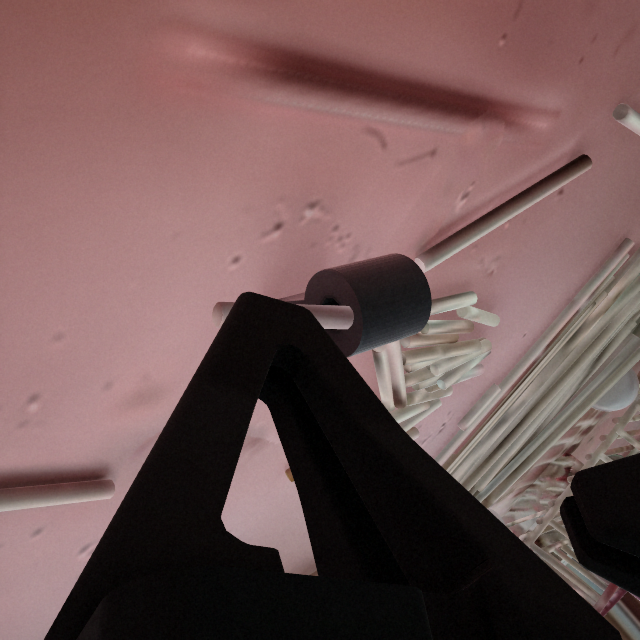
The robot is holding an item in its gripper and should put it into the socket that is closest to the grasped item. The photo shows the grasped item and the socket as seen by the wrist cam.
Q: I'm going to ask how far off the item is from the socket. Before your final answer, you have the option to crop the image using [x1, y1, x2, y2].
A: [290, 240, 420, 370]
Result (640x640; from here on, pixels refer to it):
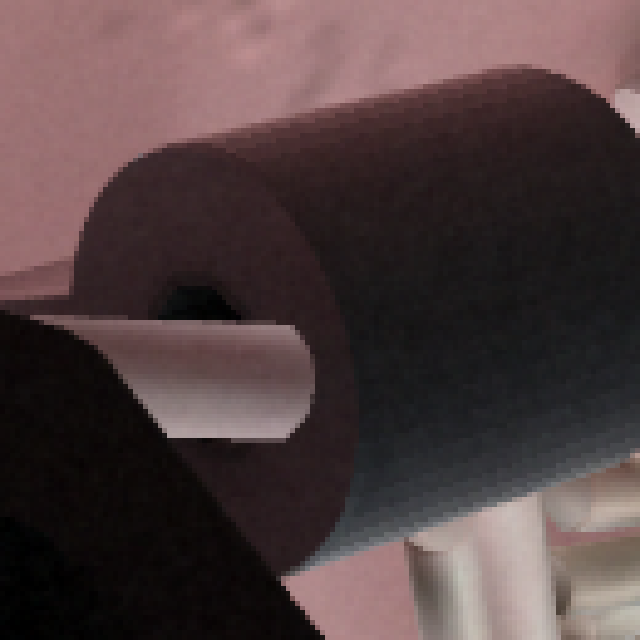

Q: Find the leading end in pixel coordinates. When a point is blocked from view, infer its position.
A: [285, 381]

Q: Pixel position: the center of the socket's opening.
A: [207, 366]

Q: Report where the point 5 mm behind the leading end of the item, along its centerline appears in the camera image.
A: [190, 379]

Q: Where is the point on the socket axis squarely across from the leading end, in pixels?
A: [172, 376]

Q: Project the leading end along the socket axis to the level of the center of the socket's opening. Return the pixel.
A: [320, 371]

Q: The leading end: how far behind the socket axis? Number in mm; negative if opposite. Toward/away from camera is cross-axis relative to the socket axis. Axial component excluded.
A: -8

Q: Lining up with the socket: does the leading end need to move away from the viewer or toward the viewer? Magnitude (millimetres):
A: 8 mm away

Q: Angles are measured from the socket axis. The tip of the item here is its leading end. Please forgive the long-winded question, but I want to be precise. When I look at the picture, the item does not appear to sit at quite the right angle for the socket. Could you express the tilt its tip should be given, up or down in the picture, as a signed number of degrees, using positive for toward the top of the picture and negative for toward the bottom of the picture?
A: +14°

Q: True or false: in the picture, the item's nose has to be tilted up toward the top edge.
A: True
